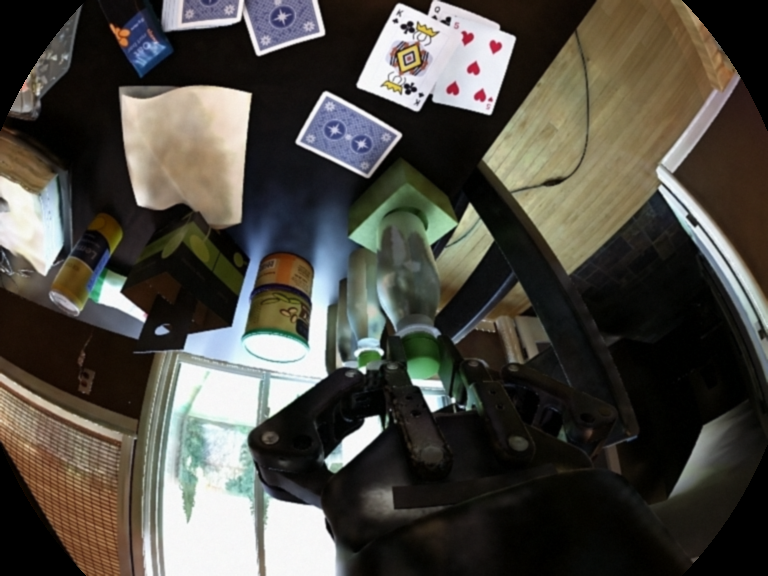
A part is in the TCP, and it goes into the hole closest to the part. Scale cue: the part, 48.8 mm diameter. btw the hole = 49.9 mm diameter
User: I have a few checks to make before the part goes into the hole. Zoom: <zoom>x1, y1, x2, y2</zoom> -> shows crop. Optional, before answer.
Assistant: <zoom>240, 100, 530, 390</zoom>
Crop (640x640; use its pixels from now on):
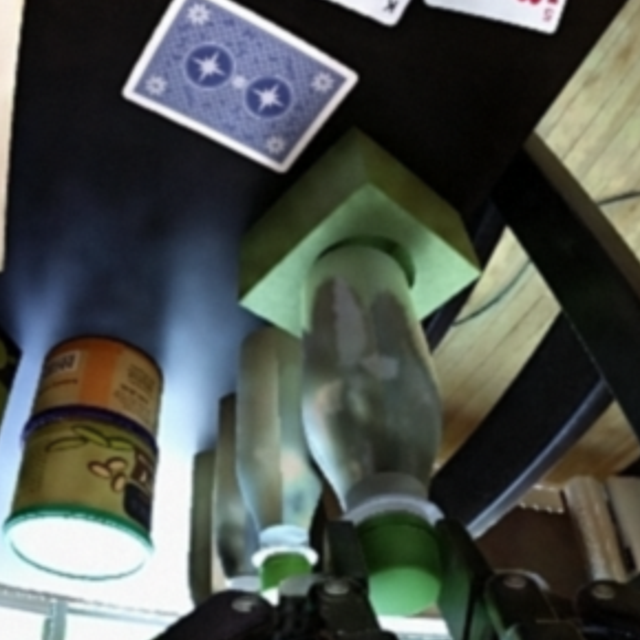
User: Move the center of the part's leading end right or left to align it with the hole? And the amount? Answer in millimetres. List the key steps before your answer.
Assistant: Leading end at [355, 294], hole at [362, 278]
Gap along the axis ≈ 7.5 mm
Pushed straight in, it lands at [353, 283]
Its miss has a component of 10.4 px left
Scale that way ≈ 2.15 px/mm
Offset = 10.4 / 2.15 = 4.8 mm
Final answer: 4.8 mm right
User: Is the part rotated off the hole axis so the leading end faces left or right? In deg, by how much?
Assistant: 0°
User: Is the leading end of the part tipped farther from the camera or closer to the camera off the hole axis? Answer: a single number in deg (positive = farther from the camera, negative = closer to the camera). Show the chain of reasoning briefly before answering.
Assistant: Leading end at [355, 294]
50 mm back along its center line: [364, 353]
If it were straight, that would be at [368, 376]
The difference has a component of 20.4 px closer to the camera
At about 1.66 px/mm, that's 20.4 / 1.66 = 12.3 mm
Its rear end leans asin(12.3 / 50) = 14° that way, so its leading end points farther from the camera
Final answer: 14
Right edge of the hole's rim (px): [416, 269]
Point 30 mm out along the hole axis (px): [371, 322]
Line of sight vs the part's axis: 28°
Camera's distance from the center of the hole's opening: 29.4 cm
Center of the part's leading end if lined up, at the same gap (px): [364, 288]
